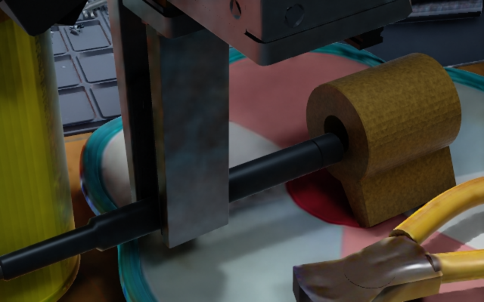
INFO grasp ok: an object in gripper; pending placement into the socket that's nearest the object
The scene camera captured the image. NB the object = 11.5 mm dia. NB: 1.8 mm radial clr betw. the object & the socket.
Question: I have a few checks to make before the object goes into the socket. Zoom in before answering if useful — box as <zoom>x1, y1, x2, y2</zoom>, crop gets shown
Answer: <zoom>230, 90, 370, 230</zoom>
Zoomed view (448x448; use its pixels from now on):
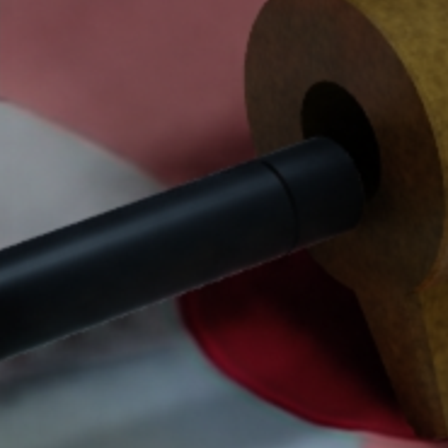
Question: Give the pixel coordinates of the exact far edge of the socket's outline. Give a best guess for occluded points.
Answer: (308, 155)
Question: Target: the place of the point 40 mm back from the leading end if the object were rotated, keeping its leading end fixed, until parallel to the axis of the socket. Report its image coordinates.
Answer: (43, 293)
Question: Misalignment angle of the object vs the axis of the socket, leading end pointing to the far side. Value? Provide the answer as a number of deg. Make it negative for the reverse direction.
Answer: +1
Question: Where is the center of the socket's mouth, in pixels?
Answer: (340, 143)
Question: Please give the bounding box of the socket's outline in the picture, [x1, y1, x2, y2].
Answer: [301, 80, 381, 205]
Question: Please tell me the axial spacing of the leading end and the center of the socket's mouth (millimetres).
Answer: 1.1 mm
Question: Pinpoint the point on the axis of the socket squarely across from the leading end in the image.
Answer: (333, 146)
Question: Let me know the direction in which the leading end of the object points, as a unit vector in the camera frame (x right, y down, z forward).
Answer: [0.83, -0.29, 0.47]
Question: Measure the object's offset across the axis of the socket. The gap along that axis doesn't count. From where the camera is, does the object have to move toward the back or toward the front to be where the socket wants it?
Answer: front
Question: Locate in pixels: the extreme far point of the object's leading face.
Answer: (310, 192)
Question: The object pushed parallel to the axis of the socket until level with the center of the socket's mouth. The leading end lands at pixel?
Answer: (343, 179)
